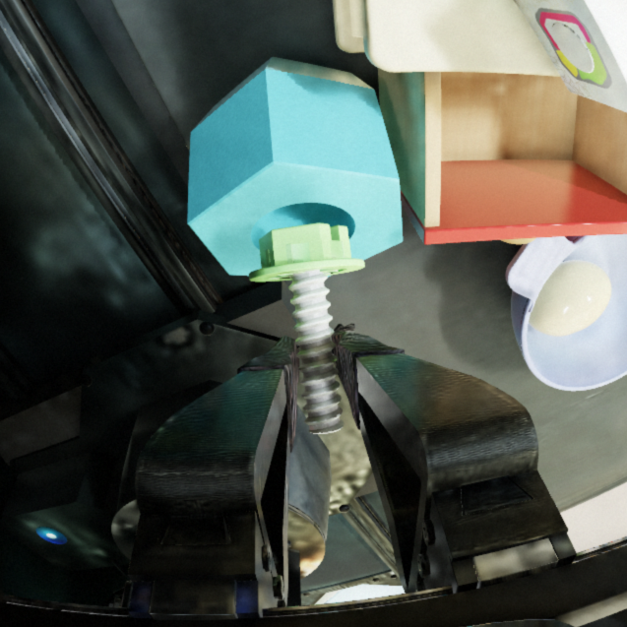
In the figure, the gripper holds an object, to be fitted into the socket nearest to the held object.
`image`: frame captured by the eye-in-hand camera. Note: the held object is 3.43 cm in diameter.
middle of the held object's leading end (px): [302, 231]
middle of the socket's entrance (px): [303, 233]
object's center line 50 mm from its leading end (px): [321, 398]
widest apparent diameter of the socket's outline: 105 px
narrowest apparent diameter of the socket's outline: 55 px
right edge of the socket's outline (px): [355, 227]
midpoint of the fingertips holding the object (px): [314, 342]
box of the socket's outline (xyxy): [250, 202, 354, 258]
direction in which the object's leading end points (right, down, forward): [-0.12, -0.99, 0.00]
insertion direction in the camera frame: [-0.11, -0.92, 0.37]
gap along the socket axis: 1.39 cm
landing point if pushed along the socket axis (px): [297, 194]
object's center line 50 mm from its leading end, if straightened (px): [321, 397]
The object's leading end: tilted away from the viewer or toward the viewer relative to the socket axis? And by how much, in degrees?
toward, 22°
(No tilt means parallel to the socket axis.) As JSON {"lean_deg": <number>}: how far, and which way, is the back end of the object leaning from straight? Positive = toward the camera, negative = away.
{"lean_deg": -22}
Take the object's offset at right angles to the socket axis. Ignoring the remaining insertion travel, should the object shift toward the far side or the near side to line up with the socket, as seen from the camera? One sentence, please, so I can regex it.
It should shift toward the far side.
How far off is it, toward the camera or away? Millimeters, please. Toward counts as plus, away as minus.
+23.6 mm
